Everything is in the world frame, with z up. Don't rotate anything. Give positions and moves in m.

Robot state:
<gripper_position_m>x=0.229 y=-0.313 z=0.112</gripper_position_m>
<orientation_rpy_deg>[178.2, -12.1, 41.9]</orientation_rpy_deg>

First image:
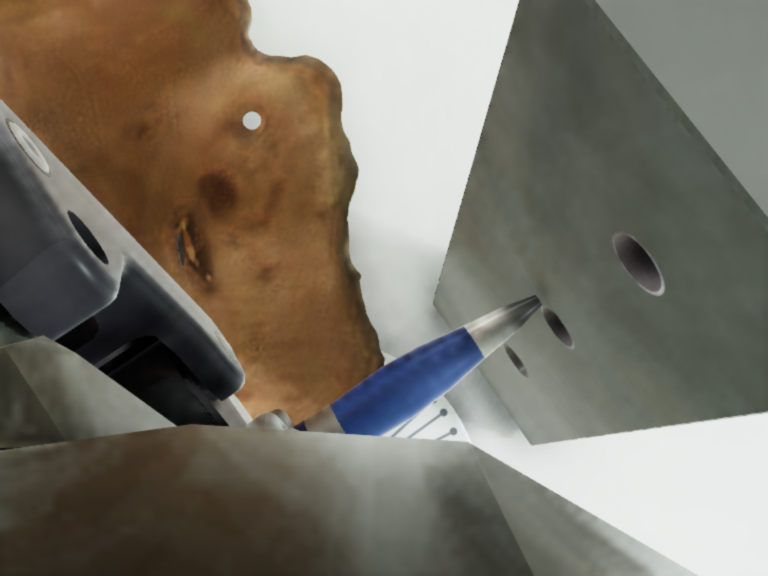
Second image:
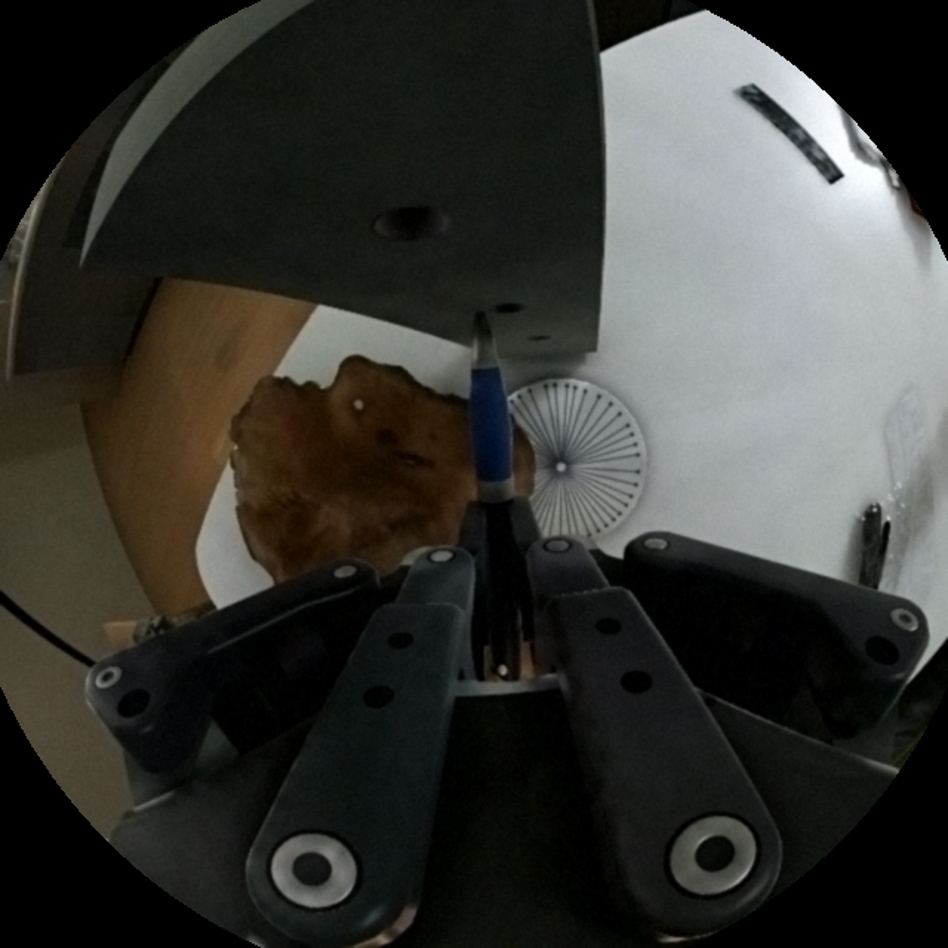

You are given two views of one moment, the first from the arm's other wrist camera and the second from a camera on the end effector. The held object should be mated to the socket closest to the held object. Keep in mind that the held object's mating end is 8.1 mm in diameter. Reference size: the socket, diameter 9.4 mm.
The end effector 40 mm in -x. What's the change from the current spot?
x=-0.040 y=0.000 z=0.000
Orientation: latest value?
[178.2, -12.1, 41.9]
